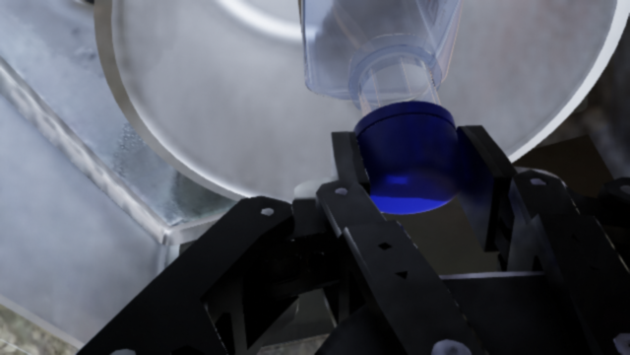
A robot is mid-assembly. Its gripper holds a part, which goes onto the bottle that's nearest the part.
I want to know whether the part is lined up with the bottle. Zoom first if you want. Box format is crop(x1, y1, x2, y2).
crop(310, 40, 480, 210)
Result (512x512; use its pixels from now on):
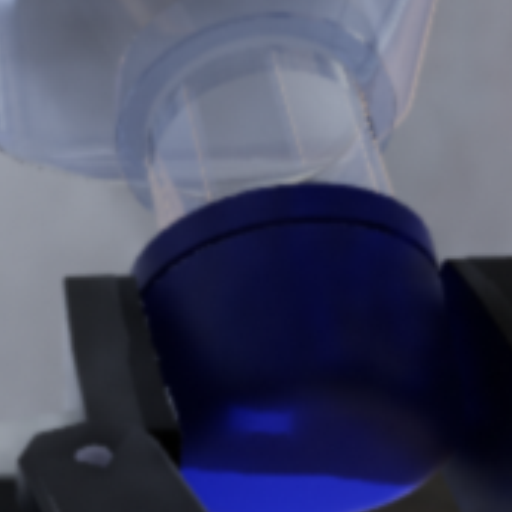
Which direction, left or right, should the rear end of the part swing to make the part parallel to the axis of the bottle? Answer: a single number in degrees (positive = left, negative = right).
-4
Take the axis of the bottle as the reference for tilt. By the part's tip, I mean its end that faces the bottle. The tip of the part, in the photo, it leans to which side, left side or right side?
right
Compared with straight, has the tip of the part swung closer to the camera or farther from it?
closer
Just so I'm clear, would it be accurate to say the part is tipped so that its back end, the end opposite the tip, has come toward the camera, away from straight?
No
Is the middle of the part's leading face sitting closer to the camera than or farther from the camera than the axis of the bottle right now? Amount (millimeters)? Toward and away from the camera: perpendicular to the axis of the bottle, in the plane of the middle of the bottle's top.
Closer, 3.0 mm
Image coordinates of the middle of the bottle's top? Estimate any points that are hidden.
[289, 257]
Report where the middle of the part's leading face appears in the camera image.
[279, 277]
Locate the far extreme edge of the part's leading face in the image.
[301, 353]
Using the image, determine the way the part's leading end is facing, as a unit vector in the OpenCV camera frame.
[-0.06, -0.86, 0.50]
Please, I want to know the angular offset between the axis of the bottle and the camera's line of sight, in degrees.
47 deg
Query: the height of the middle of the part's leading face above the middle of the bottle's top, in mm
5.3 mm
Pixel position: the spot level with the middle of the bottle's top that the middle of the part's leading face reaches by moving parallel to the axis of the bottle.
[269, 242]
